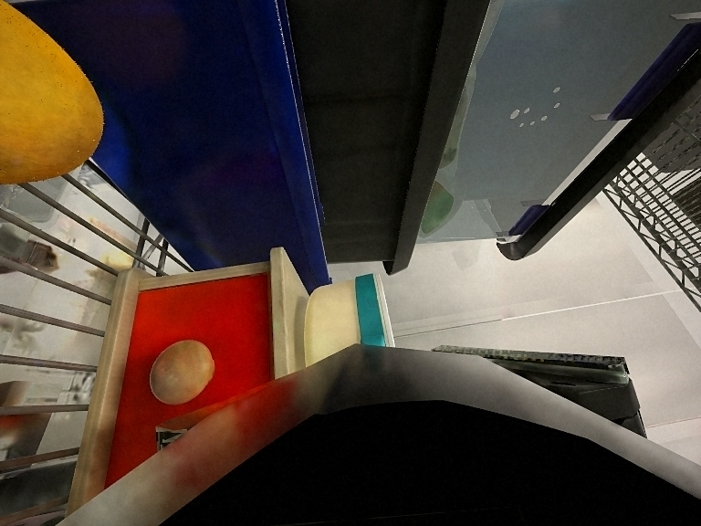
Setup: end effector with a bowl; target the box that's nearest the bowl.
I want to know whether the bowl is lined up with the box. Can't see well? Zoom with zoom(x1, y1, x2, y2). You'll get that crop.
zoom(160, 116, 570, 526)
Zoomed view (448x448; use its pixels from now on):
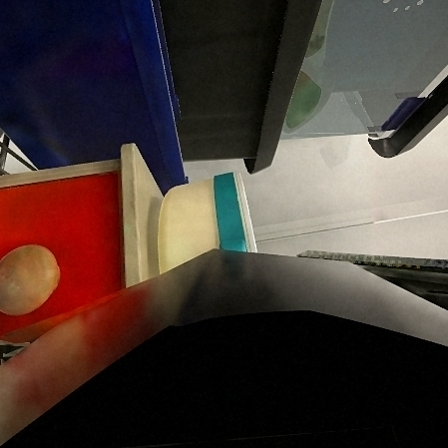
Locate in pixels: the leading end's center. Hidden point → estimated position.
(178, 263)
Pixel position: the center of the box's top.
(161, 267)
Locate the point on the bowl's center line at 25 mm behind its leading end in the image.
(209, 258)
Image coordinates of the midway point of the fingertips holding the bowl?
(240, 277)
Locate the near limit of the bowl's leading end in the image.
(157, 266)
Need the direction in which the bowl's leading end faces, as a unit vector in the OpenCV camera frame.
[-0.98, 0.18, 0.07]
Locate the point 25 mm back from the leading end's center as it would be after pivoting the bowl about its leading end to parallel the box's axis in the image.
(209, 258)
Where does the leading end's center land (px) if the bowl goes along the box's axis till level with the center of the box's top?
(161, 265)
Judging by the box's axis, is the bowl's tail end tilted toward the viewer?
Yes
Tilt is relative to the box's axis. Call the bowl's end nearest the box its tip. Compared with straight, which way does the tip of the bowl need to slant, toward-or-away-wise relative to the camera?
Toward the camera
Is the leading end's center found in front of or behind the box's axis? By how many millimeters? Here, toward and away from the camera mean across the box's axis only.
Hard to tell from this view: somewhere between 8 mm in front and 14 mm behind. A closer look or another angle would help.
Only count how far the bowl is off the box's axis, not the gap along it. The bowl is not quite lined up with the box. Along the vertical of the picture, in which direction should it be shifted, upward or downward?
Downward
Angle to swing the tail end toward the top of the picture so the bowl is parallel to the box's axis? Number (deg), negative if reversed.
0.5
